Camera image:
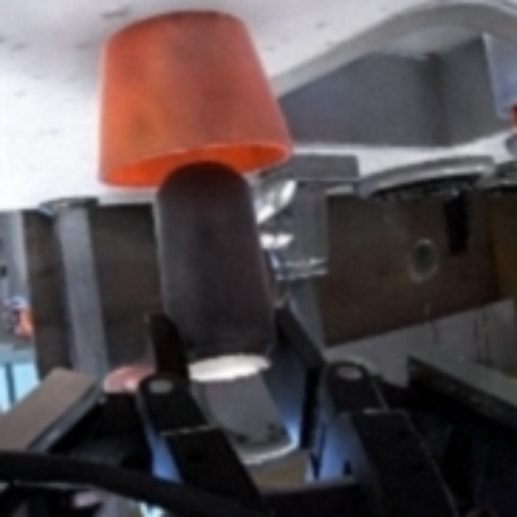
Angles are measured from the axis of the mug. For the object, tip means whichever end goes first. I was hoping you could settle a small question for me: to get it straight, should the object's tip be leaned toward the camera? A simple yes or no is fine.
Yes
